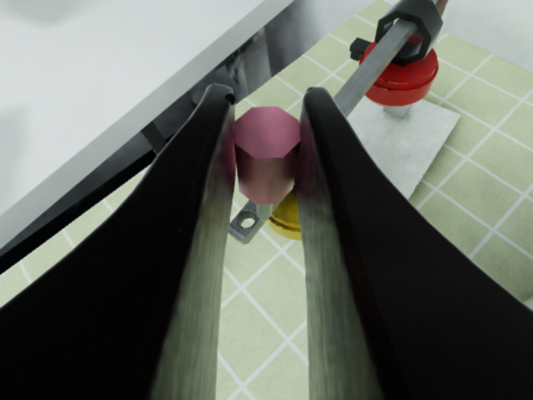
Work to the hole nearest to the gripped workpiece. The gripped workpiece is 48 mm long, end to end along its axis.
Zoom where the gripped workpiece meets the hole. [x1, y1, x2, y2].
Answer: [210, 160, 310, 260]
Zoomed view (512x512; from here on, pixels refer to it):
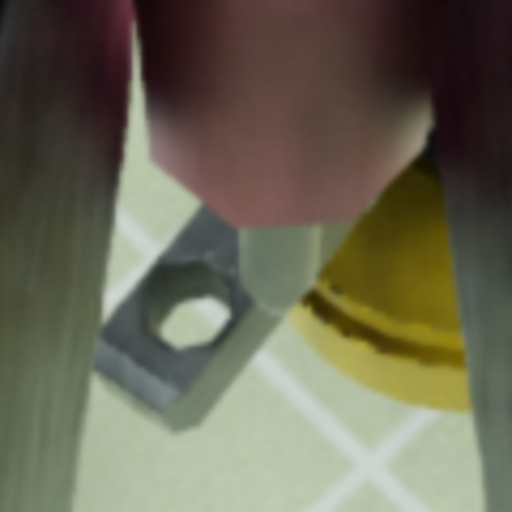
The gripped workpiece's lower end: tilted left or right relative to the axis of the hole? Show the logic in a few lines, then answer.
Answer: Lower end at (276, 302)
30 mm back along its center line: (285, 69)
If it were straight, that would be at (209, 77)
The difference has a component of 74.0 px right
At about 18.68 px/mm, that's 74.0 / 18.68 = 4.0 mm
Its rear end leans asin(4.0 / 30) = 8° that way, so its lower end points left
Answer: left
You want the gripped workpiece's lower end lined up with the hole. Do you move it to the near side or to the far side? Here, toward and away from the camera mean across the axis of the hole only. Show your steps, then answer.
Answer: Lower end at (276, 302), hole at (186, 304)
Gap along the axis ≈ 10.5 mm
Pushed straight in, it lands at (293, 358)
Its miss has a component of 87.9 px to the near side
Scale that way ≈ 12.1 px/mm
Offset = 87.9 / 12.1 = 7.3 mm
Answer: far side
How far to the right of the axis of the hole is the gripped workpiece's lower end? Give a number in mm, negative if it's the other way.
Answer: 6.2
